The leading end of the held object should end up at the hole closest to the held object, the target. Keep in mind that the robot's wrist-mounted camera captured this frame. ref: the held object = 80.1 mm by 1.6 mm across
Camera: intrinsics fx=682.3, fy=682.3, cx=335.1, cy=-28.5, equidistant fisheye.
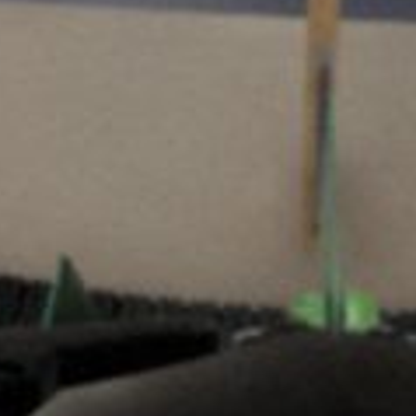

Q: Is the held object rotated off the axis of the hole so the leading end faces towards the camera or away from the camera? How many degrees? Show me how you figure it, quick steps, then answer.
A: If it were straight, the held object would be seen about 39° from end-on
It's seen about 35° from end-on
Its rear end leans 39 - 35 = 4° towards the camera, so its leading end points away from the camera
Final answer: 4° away

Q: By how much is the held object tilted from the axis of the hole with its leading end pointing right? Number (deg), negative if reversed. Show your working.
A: Leading end at [325, 182]
50 mm back along its center line: [325, 266]
If it were straight, that would be at [323, 272]
The difference has a component of 1.5 px right
At about 2.99 px/mm, that's 1.5 / 2.99 = 0.5 mm
Its rear end leans asin(0.5 / 50) = 1° that way, so its leading end points left
Final answer: -1

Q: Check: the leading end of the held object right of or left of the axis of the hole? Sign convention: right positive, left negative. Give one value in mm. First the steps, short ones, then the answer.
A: Leading end at [325, 182], hole at [321, 150]
Gap along the axis ≈ 23.1 mm
Pushed straight in, it lands at [325, 149]
Its miss has a component of 4.8 px right
Scale that way ≈ 2.36 px/mm
Offset = 4.8 / 2.36 = 2.0 mm
Final answer: +2.0
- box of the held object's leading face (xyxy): [317, 94, 334, 257]
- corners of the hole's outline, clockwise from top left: [319, 65], [329, 66], [322, 222], [313, 222]
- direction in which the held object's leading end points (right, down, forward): [-0.01, -0.29, 0.96]
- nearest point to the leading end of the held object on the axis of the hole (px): [320, 184]
